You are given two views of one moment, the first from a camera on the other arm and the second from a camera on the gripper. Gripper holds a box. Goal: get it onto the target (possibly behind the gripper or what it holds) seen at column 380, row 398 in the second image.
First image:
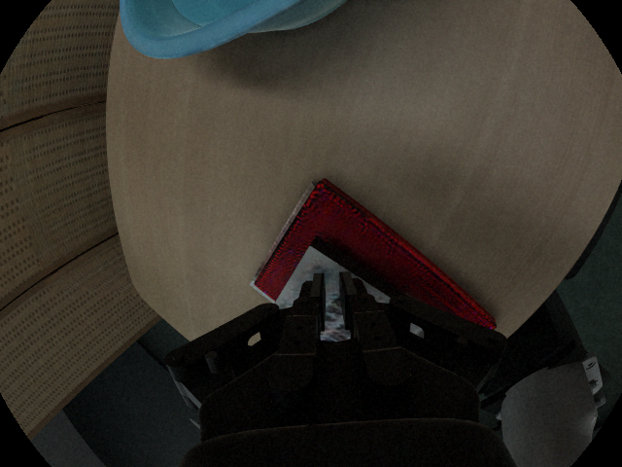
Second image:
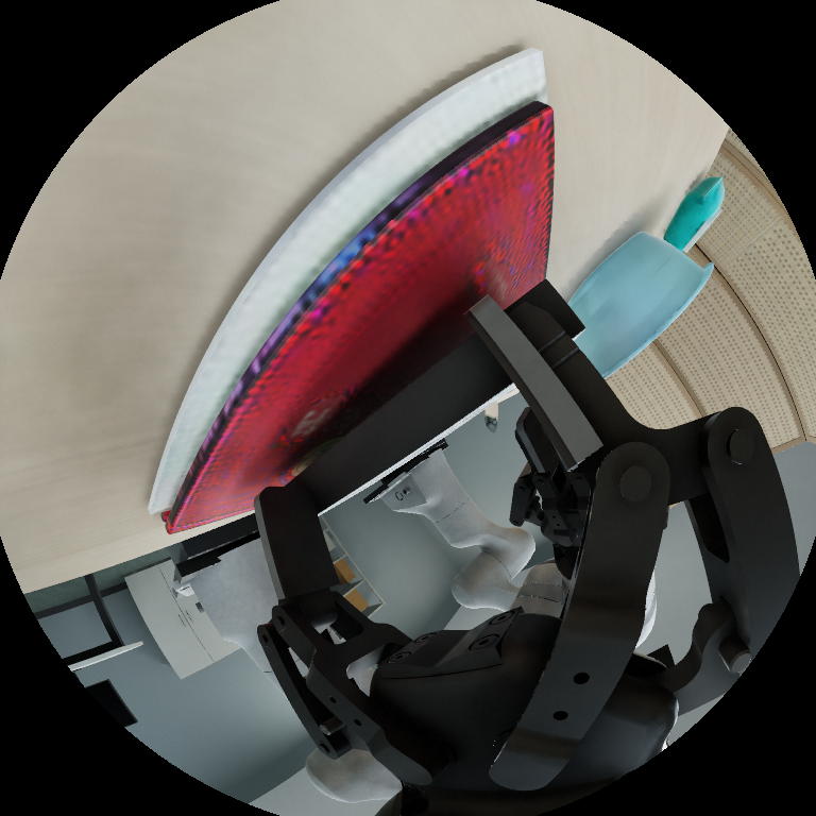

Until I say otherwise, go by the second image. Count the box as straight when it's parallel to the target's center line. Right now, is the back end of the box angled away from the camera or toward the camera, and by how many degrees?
Away from the camera, 5 degrees
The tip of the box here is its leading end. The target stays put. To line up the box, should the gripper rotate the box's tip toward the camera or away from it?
Rotate the tip 5° away from the camera.
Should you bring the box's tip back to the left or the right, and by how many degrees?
The left, 3°
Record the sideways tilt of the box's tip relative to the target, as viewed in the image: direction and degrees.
Right, 3°
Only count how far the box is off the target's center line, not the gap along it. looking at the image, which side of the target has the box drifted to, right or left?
right
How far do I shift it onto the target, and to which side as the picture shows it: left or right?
8.5 mm to the left
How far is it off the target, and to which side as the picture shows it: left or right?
8.5 mm to the right
